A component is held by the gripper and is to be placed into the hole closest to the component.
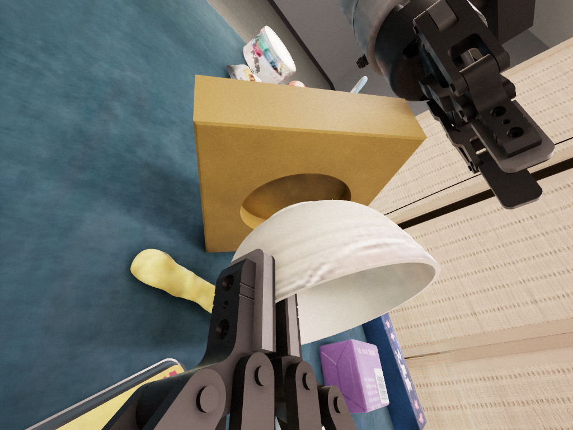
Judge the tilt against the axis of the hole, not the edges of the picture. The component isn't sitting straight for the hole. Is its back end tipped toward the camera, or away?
Toward
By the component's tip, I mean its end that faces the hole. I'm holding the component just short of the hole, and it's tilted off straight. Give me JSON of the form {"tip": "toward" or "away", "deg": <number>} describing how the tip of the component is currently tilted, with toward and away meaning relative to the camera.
{"tip": "away", "deg": 5}
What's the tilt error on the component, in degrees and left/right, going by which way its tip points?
8° left
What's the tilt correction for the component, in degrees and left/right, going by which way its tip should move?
8° right
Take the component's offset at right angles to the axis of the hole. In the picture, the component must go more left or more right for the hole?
More right
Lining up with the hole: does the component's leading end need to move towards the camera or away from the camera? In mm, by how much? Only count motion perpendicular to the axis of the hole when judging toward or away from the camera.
away, 17.5 mm
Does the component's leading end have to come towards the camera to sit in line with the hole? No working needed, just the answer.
no
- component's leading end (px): (297, 226)
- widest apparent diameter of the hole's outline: 112 px
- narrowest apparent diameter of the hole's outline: 58 px
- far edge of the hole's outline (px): (300, 232)
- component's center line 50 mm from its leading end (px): (324, 298)
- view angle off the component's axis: 59 degrees
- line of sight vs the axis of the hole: 59 degrees
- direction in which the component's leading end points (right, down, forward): [-0.28, -0.78, 0.57]
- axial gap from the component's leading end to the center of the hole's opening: 23.8 mm
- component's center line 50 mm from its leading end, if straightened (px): (312, 303)
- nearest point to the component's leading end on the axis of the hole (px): (301, 237)
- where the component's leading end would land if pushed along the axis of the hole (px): (292, 197)
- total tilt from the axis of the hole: 10 degrees
